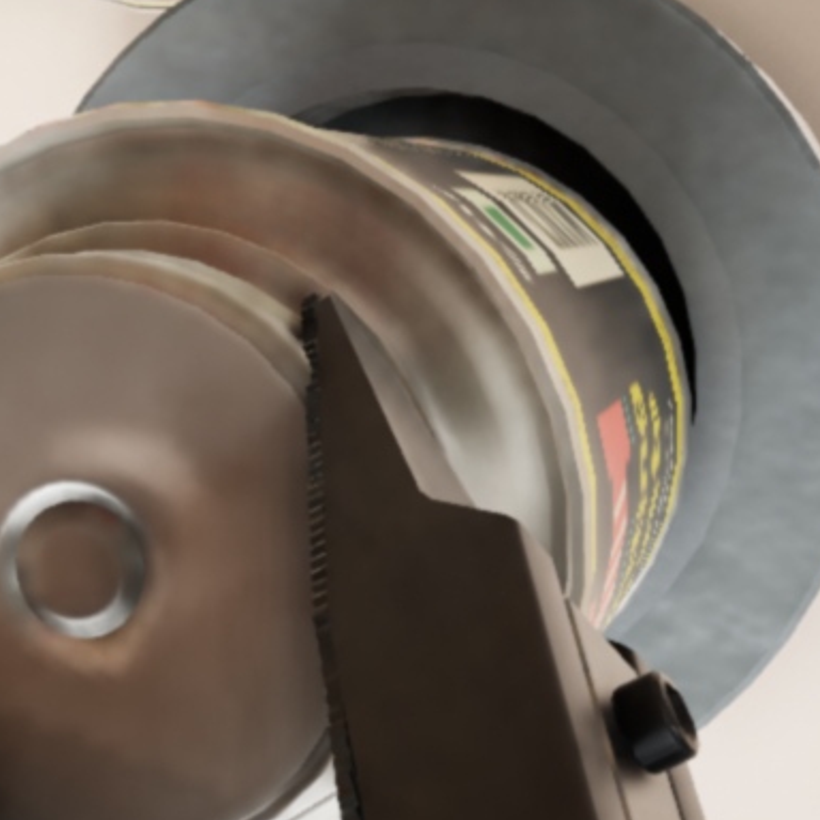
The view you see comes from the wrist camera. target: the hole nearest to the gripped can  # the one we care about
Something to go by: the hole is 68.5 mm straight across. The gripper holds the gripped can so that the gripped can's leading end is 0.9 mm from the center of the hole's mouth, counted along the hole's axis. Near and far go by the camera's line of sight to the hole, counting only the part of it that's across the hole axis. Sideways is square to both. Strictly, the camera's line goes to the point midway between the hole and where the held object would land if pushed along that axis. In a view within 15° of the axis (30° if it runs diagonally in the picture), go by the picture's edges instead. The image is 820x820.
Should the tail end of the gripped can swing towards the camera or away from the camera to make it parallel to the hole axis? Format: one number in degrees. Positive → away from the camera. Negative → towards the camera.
1
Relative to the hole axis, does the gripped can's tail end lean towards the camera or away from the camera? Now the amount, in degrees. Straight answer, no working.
1 deg towards
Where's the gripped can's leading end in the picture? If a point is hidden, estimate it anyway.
[406, 421]
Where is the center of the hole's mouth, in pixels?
[404, 379]
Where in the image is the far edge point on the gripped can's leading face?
[164, 517]
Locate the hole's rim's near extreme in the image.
[675, 269]
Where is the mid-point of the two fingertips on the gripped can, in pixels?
[96, 446]
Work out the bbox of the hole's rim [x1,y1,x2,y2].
[137, 88, 695, 660]
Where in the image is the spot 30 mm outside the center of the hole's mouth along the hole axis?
[331, 405]
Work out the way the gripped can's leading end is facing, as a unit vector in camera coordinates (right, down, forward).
[0.29, -0.11, 0.95]
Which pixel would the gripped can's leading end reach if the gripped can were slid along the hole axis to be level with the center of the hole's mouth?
[408, 420]
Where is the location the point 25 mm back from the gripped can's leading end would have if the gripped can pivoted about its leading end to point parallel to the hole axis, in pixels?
[347, 447]
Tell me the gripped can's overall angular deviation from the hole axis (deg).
1
